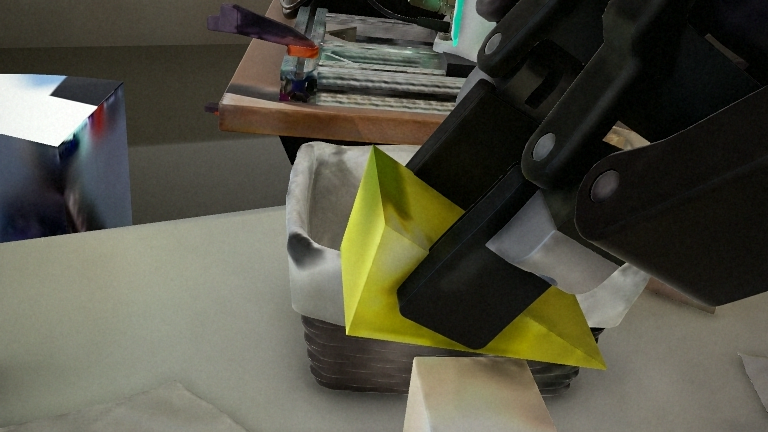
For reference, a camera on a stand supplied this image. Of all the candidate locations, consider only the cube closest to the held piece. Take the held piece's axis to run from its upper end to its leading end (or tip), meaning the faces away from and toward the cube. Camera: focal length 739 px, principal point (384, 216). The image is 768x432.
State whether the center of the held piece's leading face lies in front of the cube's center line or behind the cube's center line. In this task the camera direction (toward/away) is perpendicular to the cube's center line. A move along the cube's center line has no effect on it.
Behind
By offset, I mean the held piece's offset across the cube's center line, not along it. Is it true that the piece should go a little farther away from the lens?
No
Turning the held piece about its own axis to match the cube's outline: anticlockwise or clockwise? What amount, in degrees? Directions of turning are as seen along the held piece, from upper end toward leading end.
0 deg
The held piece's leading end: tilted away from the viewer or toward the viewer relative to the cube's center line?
Away
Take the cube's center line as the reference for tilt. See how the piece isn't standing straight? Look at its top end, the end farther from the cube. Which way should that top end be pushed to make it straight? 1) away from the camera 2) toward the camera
1
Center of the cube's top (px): (483, 394)
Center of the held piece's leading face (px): (469, 307)
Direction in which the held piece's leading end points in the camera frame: [-0.27, 0.79, 0.55]
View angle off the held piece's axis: 53 deg
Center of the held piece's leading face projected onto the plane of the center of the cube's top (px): (458, 365)
